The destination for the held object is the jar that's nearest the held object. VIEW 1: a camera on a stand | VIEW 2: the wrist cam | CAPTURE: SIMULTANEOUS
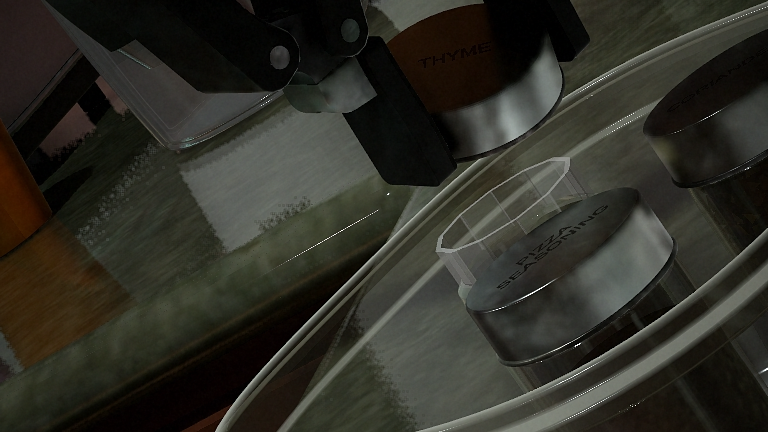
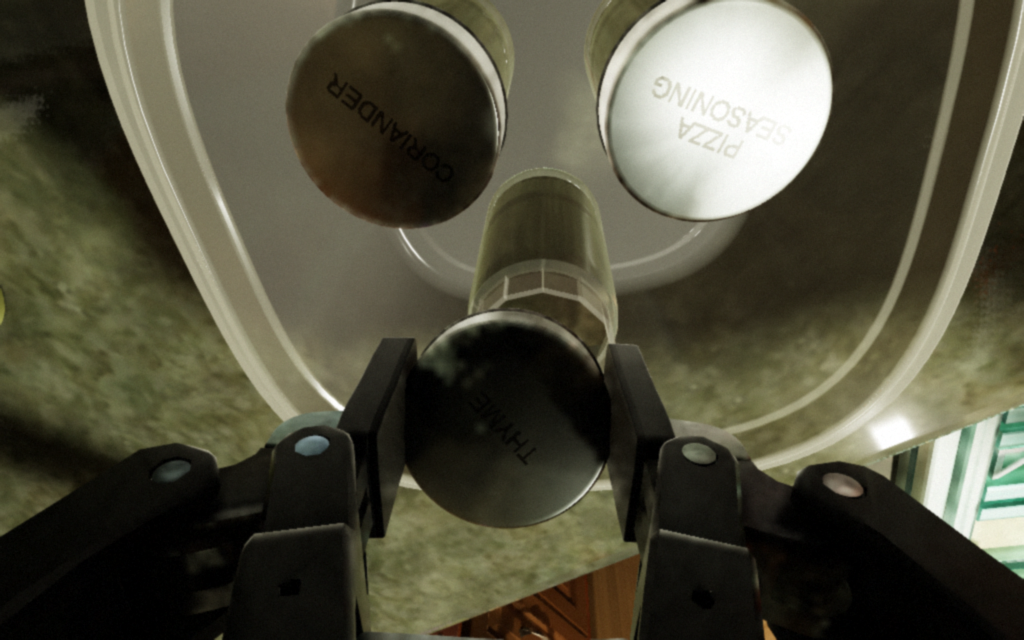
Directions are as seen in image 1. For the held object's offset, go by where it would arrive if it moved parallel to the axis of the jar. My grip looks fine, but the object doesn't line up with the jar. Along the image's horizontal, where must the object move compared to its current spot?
To the left of it.

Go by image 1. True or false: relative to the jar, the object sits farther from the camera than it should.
True

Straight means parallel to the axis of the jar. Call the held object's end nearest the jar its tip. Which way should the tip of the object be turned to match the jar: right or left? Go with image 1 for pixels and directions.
Right

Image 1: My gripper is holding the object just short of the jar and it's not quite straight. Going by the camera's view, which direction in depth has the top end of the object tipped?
Toward the camera
